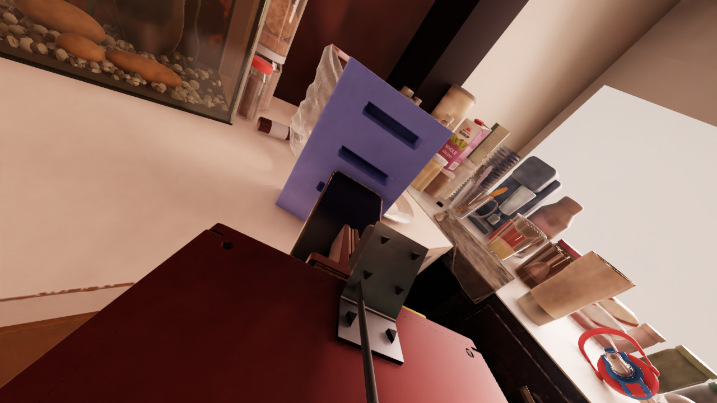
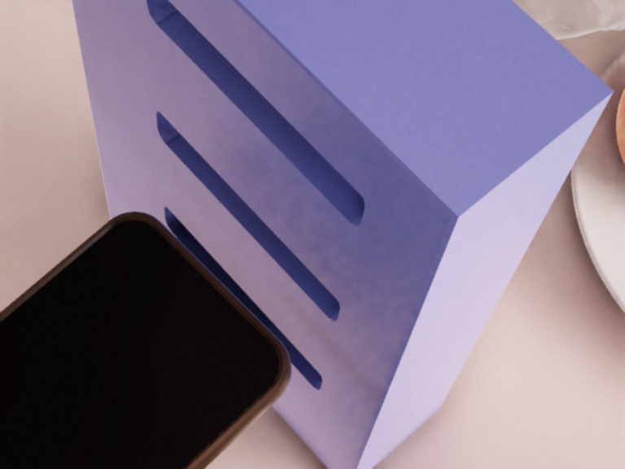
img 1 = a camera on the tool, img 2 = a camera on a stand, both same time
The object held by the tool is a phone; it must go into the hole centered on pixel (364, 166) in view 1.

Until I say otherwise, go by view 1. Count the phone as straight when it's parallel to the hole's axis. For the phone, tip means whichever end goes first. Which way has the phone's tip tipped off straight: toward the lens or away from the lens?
Toward the lens, by 6°.
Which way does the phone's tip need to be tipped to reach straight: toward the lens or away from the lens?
Away from the lens, by 6°.
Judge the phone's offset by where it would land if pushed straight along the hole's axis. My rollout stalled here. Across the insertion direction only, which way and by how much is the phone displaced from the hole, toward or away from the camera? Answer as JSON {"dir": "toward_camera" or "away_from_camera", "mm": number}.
{"dir": "away_from_camera", "mm": 21.8}
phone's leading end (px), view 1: x=357, y=184
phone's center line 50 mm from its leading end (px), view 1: x=351, y=206
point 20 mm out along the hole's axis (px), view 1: x=363, y=172
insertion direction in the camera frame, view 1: [0.13, -0.47, 0.87]
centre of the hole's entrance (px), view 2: x=244, y=215
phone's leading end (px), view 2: x=219, y=282
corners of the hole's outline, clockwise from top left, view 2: x=155, y=108, x=341, y=304, x=335, y=325, x=158, y=136
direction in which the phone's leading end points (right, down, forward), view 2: [0.72, -0.65, 0.27]
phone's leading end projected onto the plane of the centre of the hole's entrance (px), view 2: x=252, y=257
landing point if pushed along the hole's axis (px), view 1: x=359, y=181
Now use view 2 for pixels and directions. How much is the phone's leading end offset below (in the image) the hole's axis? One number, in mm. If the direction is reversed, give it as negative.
11.5
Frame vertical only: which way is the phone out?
Toward the bottom
